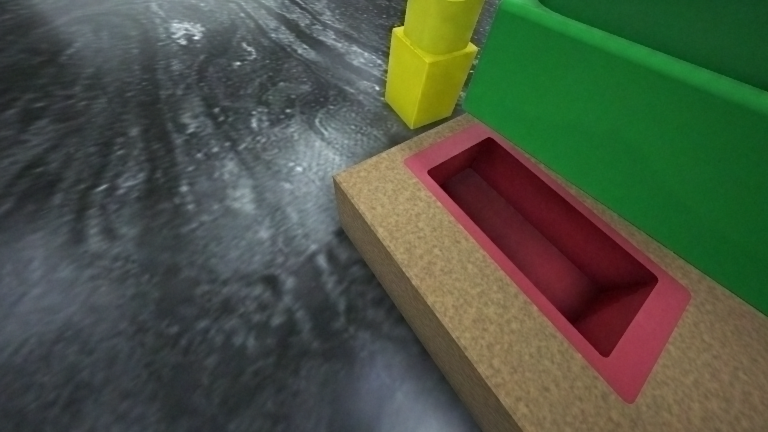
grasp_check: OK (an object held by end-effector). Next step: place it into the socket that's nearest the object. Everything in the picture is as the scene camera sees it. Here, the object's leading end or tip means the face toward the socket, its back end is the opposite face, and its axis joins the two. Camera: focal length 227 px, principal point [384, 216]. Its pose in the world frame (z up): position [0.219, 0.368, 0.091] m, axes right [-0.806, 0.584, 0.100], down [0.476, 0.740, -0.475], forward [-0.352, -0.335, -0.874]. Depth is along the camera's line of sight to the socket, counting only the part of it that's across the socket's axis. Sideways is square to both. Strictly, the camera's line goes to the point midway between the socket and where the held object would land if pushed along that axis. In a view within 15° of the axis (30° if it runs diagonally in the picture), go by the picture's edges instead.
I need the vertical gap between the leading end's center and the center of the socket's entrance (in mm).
27.9 mm
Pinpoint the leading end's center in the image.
[632, 163]
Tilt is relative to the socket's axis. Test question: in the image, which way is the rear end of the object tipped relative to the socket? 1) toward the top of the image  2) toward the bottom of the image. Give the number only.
1
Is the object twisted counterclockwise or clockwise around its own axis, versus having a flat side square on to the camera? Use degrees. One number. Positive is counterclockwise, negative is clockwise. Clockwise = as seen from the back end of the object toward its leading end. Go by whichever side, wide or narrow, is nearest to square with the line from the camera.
4.0
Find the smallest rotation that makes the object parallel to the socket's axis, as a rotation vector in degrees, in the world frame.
[-5, 0, 0]
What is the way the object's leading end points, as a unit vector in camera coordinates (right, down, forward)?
[-0.05, 0.54, 0.84]
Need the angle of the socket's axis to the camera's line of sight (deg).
46.9°
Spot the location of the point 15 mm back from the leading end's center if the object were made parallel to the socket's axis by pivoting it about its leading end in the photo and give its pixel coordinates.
[747, 89]
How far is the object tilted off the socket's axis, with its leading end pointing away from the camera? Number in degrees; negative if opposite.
0.2
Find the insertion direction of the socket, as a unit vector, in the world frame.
[0.00, 0.00, -1.00]
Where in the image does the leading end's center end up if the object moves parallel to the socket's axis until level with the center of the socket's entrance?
[535, 225]
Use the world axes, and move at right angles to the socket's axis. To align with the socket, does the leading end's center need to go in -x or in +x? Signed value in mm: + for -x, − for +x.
0.9
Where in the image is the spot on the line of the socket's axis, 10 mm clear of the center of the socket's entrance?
[559, 204]
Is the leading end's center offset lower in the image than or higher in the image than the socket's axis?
lower
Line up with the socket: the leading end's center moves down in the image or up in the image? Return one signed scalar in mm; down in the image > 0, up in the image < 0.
-1.3
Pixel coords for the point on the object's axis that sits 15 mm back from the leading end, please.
[737, 84]
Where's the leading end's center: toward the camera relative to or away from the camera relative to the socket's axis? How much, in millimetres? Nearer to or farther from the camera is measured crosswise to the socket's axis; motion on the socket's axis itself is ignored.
toward, 0.8 mm
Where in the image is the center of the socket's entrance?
[534, 221]
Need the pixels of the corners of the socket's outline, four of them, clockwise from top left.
[425, 171], [490, 135], [660, 278], [606, 360]
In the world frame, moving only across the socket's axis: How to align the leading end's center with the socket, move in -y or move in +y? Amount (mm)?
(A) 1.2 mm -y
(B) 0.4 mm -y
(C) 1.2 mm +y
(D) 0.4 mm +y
A
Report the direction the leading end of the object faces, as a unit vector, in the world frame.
[0.00, 0.08, -1.00]
